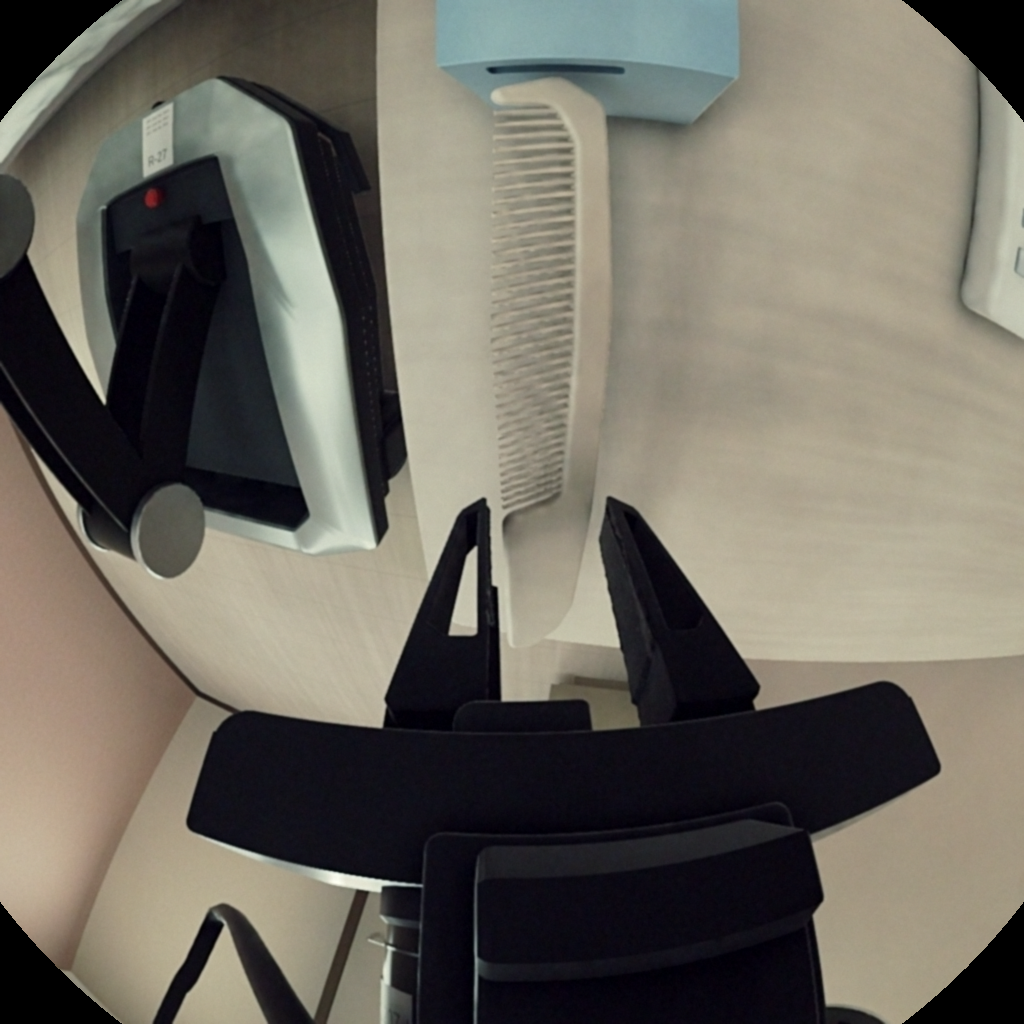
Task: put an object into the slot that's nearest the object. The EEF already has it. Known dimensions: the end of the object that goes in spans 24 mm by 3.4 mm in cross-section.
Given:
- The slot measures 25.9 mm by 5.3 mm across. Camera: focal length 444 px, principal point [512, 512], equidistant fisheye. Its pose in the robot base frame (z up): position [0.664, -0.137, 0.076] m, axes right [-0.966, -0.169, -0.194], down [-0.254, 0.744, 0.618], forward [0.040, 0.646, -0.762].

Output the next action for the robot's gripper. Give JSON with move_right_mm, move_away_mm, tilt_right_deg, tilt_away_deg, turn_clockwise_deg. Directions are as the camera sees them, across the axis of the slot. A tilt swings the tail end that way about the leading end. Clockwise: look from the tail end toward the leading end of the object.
{"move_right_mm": 0.1, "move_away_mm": 0.4, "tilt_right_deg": 0, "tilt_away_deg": 0, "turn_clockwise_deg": -32}
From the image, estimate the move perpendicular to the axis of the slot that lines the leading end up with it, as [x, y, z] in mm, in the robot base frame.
[-0.1, 0.0, -0.5]
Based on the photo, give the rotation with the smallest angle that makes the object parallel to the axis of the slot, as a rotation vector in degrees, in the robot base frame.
[0, 0, 0]
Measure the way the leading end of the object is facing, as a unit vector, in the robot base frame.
[0.17, -0.99, 0.01]
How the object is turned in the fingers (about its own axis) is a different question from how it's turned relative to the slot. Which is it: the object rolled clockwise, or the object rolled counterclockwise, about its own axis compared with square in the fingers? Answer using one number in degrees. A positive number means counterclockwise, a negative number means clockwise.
-19.8
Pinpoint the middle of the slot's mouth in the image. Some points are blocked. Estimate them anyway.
[555, 68]
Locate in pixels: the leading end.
[554, 77]
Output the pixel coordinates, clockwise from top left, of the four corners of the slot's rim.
[483, 67], [625, 67], [624, 74], [490, 74]
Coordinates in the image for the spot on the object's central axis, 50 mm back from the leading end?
[550, 311]
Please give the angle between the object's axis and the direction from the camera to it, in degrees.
73.2 degrees
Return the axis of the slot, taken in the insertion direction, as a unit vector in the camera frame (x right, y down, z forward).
[0.00, -0.78, -0.63]
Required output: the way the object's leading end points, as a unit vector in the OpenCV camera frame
[0.00, -0.77, -0.63]
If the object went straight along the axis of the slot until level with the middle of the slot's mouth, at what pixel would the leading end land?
[554, 67]
